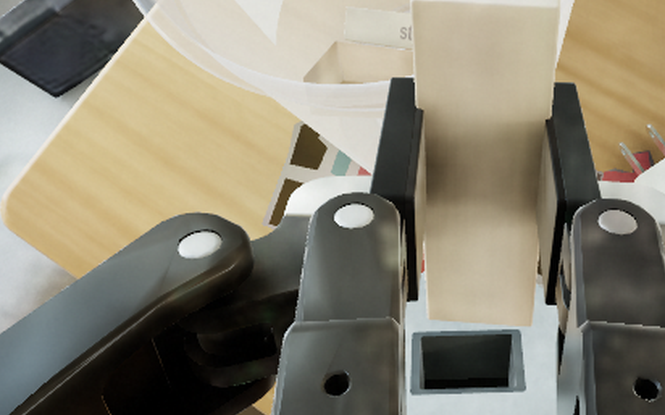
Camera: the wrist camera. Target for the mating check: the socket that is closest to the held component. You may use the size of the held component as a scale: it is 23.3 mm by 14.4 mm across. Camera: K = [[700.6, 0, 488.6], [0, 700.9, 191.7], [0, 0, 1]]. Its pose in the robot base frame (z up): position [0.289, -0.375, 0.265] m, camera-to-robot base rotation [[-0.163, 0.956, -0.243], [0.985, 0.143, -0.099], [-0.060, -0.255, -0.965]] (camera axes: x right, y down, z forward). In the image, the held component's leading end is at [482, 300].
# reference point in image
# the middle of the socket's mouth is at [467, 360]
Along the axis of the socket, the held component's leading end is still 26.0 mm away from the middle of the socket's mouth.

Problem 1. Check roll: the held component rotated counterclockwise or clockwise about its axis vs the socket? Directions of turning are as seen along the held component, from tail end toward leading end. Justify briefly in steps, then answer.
Across its leading end, its midline runs from [431, 296] to [533, 303]
Matched to the socket, that would run from [431, 301] to [532, 299]
So it's rolled about 7° clockwise
=> Clockwise
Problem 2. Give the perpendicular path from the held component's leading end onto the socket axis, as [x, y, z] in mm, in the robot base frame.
[1.0, -3.1, 0.5]
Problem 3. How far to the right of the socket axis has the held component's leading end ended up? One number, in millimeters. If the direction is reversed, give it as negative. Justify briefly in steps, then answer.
Leading end at [482, 300], socket at [467, 360]
Gap along the axis ≈ 26.0 mm
Pushed straight in, it lands at [480, 359]
Its miss has a component of 12.5 px right
Scale that way ≈ 3.92 px/mm
Offset = 12.5 / 3.92 = 3.2 mm
=> 3.2
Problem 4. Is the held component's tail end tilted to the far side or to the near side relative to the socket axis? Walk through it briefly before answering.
If it were straight, the held component would be seen about 35° from end-on
It's seen about 42° from end-on
Its tail end leans 42 - 35 = 7° to the far side, so its leading end points to the near side
=> Far side
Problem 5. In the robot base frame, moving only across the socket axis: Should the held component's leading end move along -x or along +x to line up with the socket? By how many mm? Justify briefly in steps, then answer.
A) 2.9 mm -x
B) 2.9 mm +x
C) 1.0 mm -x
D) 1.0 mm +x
Move right ≈ -3.2 mm, along [-0.15, 0.99, -0.08]
Move to the far side ≈ -0.6 mm, along [-0.86, -0.17, -0.48]
x: -3.2 × -0.15 + -0.6 × -0.86 = 1.0 mm
=> D
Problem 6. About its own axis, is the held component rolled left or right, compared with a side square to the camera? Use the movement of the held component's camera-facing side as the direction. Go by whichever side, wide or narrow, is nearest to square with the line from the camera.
Left
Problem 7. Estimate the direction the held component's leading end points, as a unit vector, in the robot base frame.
[0.59, 0.03, -0.81]
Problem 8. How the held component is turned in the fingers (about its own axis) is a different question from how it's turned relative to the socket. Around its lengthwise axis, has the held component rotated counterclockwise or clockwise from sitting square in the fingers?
Clockwise
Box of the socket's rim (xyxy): [419, 334, 516, 389]
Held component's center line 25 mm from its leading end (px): [483, 218]
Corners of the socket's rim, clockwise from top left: [420, 336], [512, 334], [516, 386], [419, 389]
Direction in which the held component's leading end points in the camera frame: [-0.02, 0.77, 0.63]
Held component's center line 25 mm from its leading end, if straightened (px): [484, 229]
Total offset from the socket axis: 3.3 mm
